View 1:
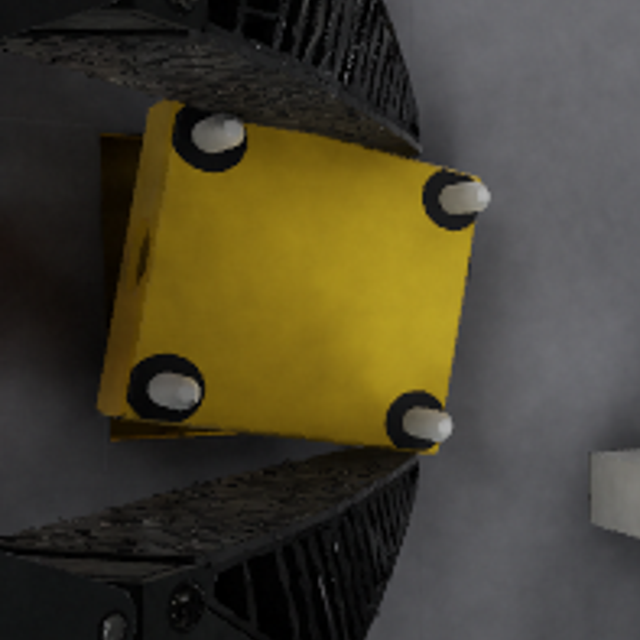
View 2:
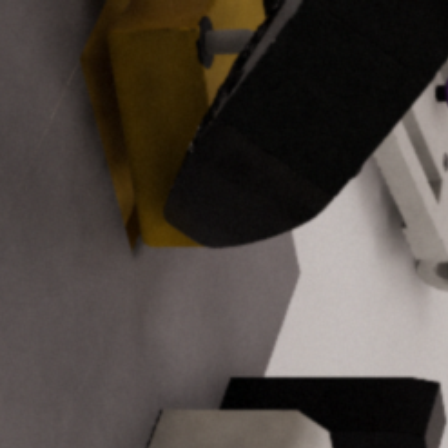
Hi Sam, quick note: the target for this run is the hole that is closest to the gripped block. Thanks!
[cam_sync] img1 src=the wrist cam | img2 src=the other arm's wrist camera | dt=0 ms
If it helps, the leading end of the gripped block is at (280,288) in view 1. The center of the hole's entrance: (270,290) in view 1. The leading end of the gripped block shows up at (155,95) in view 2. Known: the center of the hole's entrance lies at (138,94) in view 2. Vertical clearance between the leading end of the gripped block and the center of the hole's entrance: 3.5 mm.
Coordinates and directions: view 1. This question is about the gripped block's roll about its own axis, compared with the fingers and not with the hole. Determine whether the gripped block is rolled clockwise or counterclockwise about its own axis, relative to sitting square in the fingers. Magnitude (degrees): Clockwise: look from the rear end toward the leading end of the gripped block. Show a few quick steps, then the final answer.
Across its leading end, its midline runs from (256,428) to (304,150)
Square in the fingers, that would run from (280,428) to (280,146)
So it's rolled about 9° clockwise
So: clockwise, 9°

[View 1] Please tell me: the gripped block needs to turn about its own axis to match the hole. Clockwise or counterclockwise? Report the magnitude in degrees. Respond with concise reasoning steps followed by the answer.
Across its leading end, its midline runs from (256,428) to (304,150)
Matched to the hole, that would run from (284,428) to (276,145)
So it's rolled about 11° clockwise
So: counterclockwise, 11°
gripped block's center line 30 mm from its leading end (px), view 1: (344,287)
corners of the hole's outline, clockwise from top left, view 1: (95,127), (412,154), (416,427), (107,445)
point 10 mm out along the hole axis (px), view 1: (288,290)
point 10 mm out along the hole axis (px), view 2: (184,92)
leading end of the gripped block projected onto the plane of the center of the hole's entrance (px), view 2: (139,96)
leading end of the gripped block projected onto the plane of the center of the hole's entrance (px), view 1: (274,288)
